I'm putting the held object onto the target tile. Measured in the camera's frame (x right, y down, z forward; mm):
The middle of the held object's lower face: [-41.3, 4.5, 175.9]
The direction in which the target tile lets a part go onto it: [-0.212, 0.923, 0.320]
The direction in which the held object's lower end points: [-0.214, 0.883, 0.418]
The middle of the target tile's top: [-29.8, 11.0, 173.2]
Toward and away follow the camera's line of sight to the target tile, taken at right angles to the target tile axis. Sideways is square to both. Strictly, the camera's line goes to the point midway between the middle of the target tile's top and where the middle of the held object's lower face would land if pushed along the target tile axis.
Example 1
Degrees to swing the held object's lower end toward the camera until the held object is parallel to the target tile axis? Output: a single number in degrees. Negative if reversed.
6

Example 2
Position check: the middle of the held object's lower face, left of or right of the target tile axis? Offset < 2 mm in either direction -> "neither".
left

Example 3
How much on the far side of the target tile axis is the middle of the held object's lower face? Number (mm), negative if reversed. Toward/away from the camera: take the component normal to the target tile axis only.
6.3
